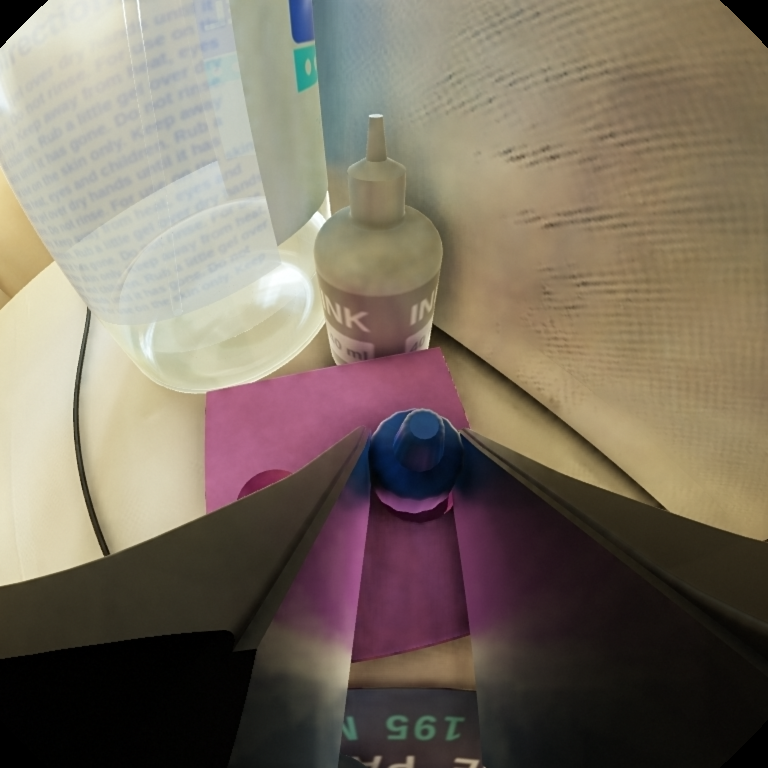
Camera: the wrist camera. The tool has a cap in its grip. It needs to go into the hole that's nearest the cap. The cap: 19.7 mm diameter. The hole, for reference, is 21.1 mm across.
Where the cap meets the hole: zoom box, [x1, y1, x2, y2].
[340, 330, 550, 540]
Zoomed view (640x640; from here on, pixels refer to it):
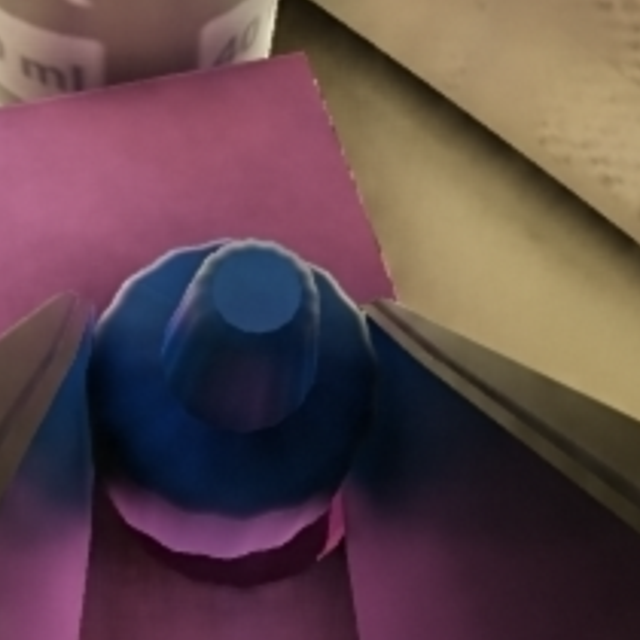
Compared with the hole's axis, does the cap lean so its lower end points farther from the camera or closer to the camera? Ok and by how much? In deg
Farther, 4°
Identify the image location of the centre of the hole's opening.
(237, 460)
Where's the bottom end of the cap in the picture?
(221, 424)
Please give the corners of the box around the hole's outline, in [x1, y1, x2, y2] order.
[105, 339, 366, 588]
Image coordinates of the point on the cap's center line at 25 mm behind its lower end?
(251, 310)
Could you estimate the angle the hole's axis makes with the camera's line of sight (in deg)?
17°
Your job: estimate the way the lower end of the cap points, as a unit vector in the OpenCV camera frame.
[0.01, 0.46, 0.89]
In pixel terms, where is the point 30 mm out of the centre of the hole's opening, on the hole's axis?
(284, 311)
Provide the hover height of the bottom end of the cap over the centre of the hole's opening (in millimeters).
8.8 mm
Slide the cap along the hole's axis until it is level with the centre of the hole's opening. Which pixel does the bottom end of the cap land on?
(213, 457)
